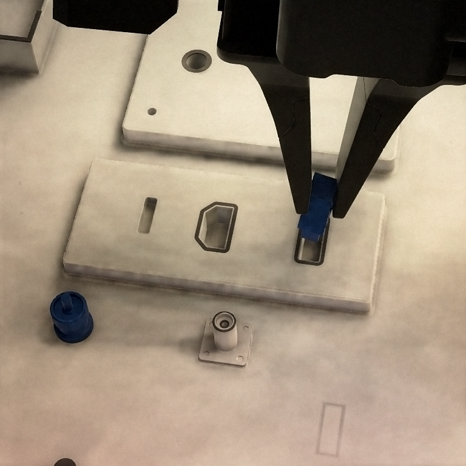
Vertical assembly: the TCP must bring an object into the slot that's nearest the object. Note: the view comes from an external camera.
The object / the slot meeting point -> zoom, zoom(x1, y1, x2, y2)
zoom(260, 170, 410, 320)
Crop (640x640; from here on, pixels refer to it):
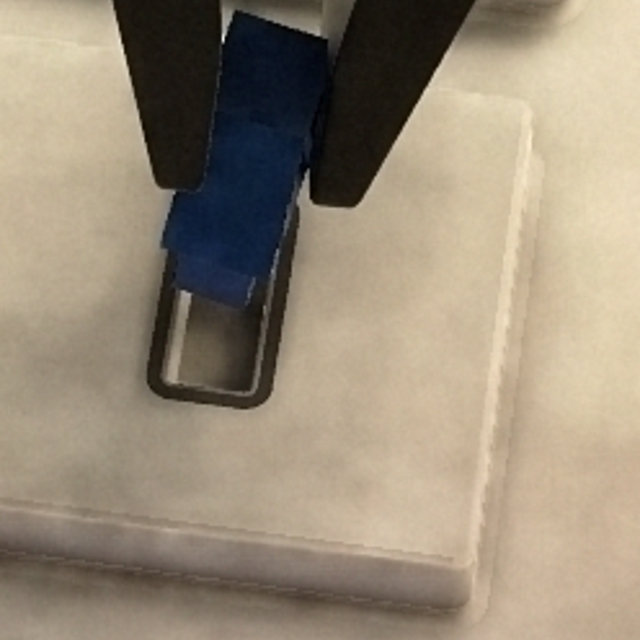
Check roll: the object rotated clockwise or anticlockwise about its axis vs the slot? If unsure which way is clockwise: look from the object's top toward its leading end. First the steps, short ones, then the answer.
Across its leading end, its midline runs from (202, 198) to (275, 222)
Matched to the slot, that would run from (201, 203) to (276, 217)
So it's rolled about 9° clockwise
=> clockwise
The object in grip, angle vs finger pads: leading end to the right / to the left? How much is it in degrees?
0°
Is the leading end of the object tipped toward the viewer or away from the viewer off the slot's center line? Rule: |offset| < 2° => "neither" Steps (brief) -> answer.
Leading end at (238, 210)
20 mm back along its center line: (263, 104)
If it were straight, that would be at (243, 78)
The difference has a component of 24.6 px toward the viewer
At about 9.79 px/mm, that's 24.6 / 9.79 = 2.5 mm
Its top leans asin(2.5 / 20) = 7° that way, so its leading end points away from the viewer
=> away
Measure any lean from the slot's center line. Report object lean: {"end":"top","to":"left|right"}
{"end":"top","to":"right"}
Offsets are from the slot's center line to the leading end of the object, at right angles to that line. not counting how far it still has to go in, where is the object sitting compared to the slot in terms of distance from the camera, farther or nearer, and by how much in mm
farther, 2.3 mm
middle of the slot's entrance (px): (223, 293)
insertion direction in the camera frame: [0.04, 0.55, 0.84]
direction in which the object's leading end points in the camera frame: [-0.04, 0.43, 0.90]
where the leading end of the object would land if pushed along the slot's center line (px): (236, 272)
